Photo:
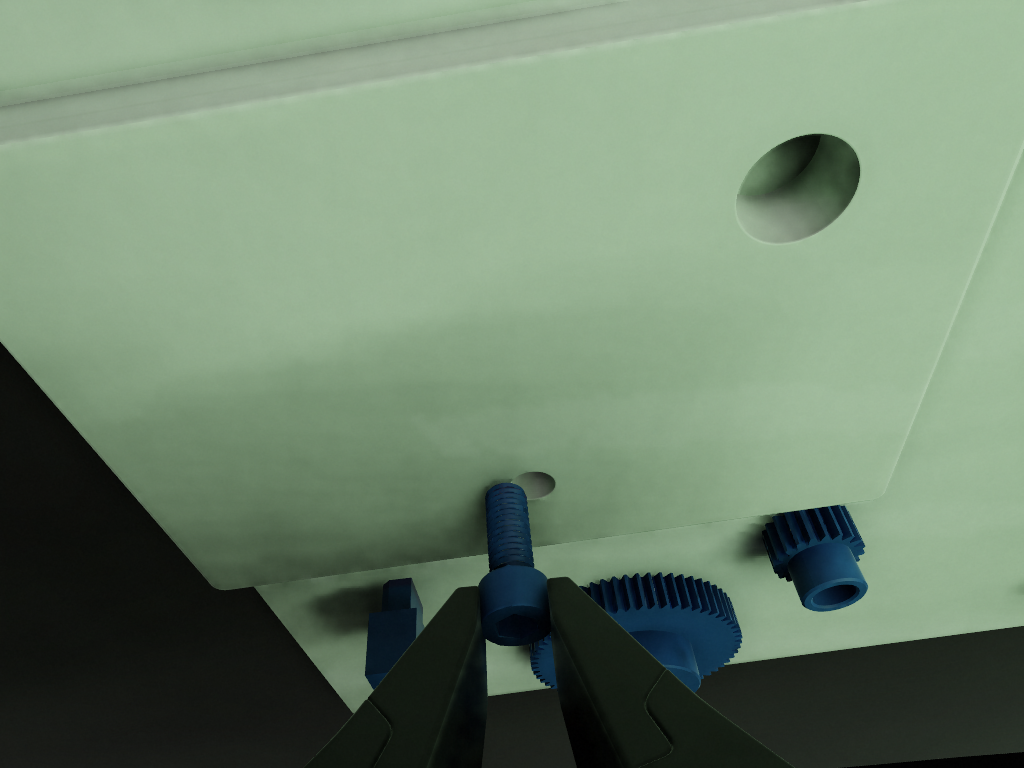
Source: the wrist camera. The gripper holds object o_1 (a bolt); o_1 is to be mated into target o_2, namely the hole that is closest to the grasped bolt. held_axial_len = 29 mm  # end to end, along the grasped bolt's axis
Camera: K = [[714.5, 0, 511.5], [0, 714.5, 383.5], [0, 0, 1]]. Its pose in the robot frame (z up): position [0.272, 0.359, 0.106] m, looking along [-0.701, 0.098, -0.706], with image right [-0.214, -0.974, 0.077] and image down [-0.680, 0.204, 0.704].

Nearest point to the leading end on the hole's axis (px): (533, 494)
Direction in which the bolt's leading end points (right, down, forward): [-0.08, -0.64, 0.76]
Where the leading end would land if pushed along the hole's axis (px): (505, 488)
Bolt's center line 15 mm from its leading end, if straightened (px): (511, 563)
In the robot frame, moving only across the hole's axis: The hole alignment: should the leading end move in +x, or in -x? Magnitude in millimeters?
1 mm -x
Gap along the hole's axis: 2 mm
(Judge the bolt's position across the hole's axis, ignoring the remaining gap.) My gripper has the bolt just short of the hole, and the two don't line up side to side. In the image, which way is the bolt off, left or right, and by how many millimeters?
Left, 5 mm
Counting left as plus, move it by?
-5 mm
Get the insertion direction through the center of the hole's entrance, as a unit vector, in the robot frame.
[0.00, 0.00, -1.00]
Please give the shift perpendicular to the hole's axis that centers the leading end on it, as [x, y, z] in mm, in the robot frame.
[-1.2, -5.4, 0.0]
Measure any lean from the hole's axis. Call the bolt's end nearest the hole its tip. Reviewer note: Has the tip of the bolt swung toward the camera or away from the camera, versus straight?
The tip has swung 5° away from the camera.
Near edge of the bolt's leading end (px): (504, 482)
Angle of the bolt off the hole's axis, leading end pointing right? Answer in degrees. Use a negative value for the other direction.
0
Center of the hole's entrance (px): (532, 486)
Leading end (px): (505, 496)
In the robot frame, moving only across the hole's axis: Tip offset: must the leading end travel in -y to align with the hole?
Yes
